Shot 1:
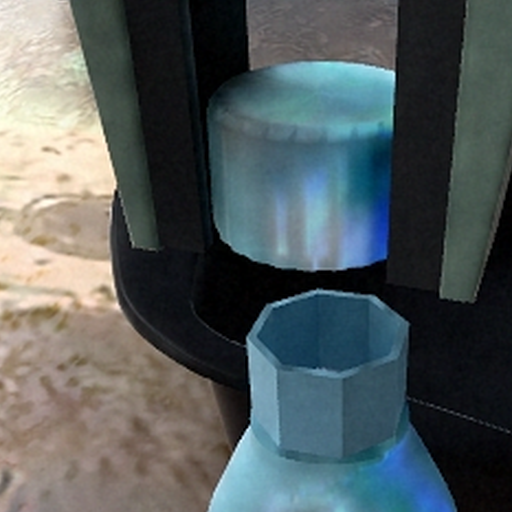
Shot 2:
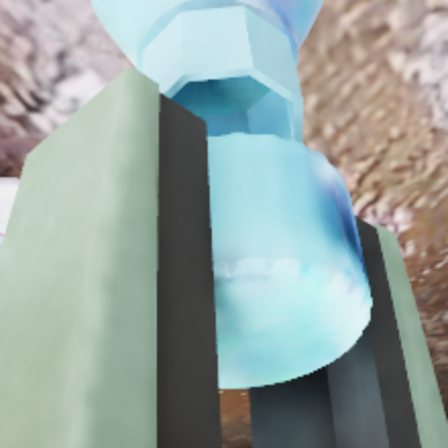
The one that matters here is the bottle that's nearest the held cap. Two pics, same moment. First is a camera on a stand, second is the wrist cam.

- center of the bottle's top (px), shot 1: x=328, y=330
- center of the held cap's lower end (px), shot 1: x=318, y=219
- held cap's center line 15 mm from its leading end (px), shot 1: x=318, y=124
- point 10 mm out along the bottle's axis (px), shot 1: x=328, y=276
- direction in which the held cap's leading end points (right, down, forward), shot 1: [0.02, 0.82, 0.57]
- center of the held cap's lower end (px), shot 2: x=232, y=212
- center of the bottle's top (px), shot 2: x=224, y=132
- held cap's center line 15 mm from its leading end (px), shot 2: x=242, y=306
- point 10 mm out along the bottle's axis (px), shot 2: x=229, y=179
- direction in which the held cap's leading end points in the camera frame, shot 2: [-0.06, -0.64, 0.77]
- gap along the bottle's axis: 0.019 m
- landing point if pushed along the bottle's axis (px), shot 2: x=223, y=119
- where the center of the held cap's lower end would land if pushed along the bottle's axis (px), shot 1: x=320, y=322
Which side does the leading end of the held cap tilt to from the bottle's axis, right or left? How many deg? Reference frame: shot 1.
left, 1 degree
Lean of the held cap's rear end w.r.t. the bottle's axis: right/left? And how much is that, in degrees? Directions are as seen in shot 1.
right, 1 degree
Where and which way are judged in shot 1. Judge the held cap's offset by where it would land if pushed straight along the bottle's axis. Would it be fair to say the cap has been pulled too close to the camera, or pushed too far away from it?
pushed
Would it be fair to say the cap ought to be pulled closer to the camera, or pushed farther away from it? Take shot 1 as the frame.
pulled
